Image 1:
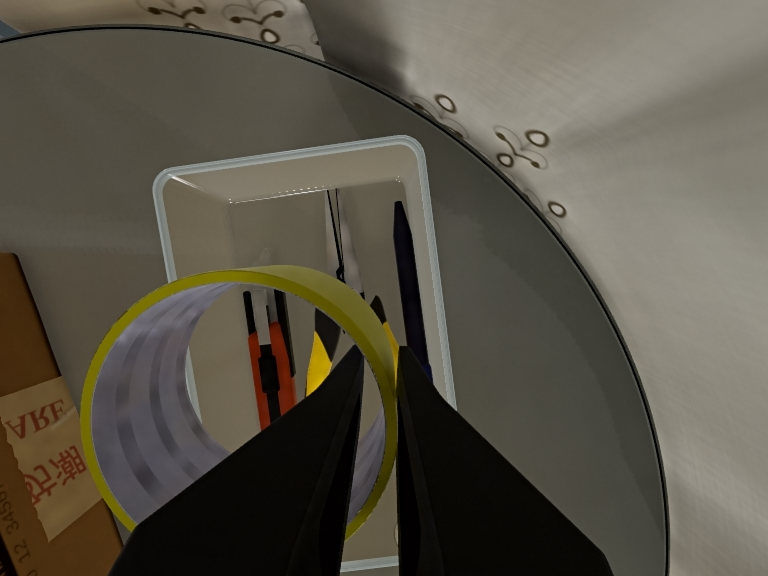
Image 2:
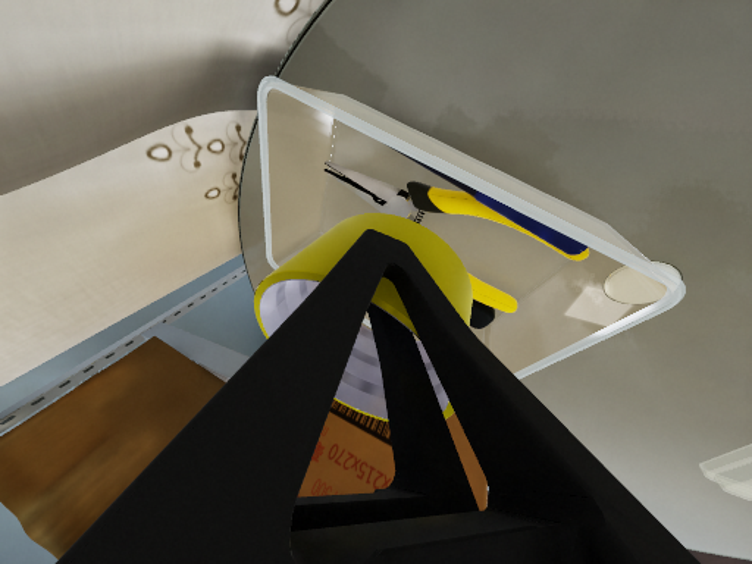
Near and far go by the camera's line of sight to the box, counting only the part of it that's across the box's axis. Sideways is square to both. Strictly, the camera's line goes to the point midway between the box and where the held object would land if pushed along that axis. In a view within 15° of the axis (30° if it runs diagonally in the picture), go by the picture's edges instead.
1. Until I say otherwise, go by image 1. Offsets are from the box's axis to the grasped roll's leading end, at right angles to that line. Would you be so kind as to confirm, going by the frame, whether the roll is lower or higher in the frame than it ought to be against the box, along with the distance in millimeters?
Lower, 0.7 mm

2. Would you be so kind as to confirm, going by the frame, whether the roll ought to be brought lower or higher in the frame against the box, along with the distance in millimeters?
Higher, 0.7 mm

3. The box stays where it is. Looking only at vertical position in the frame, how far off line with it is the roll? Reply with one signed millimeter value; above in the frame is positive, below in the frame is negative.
-0.7 mm

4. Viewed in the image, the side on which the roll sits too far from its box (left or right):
Left
